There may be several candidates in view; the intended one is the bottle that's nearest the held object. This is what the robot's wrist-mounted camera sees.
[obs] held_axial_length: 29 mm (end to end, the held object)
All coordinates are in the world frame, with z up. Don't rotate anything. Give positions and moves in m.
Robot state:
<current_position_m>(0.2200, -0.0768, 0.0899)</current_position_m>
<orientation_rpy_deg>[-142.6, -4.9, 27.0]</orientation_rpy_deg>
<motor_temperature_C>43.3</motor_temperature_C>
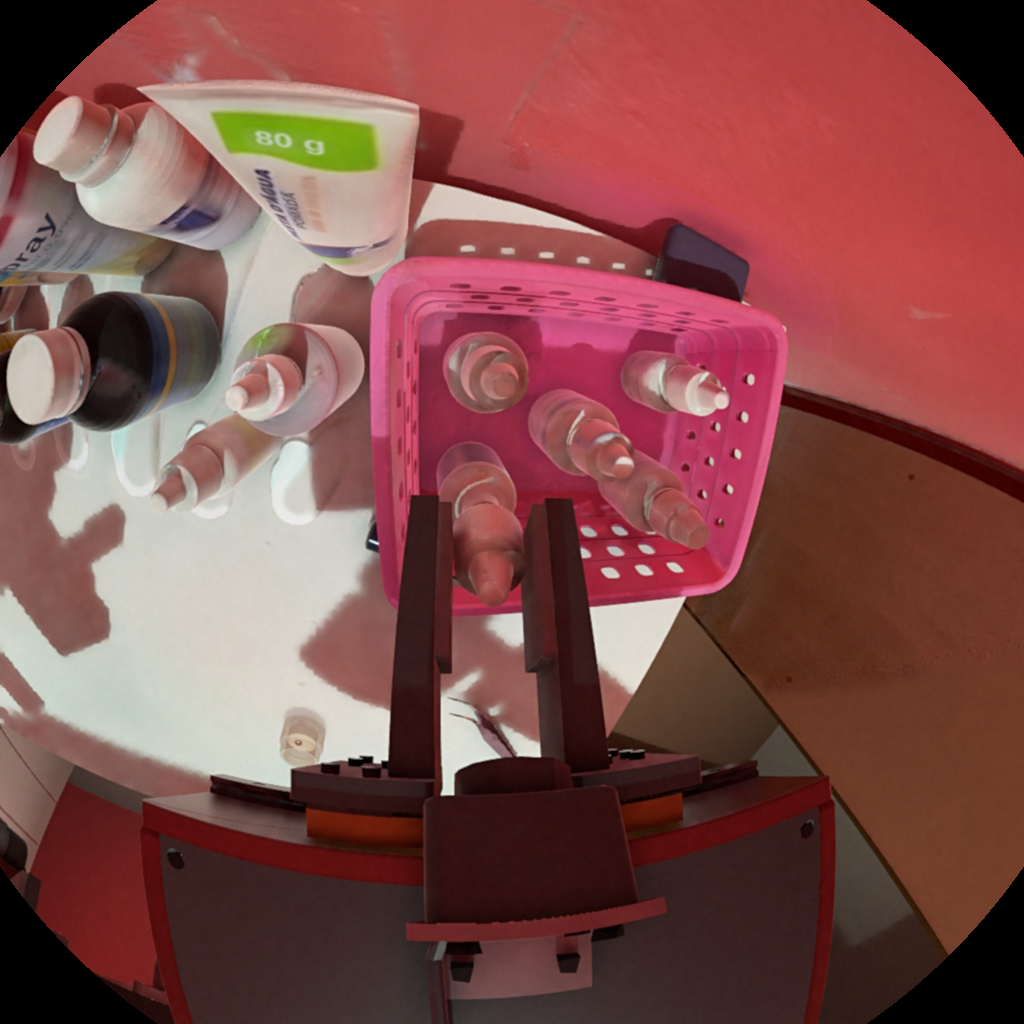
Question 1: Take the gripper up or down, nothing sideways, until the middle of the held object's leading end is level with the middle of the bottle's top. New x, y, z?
(0.2200, -0.0768, 0.0616)
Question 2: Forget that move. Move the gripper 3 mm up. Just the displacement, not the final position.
(0.0000, 0.0000, 0.0030)
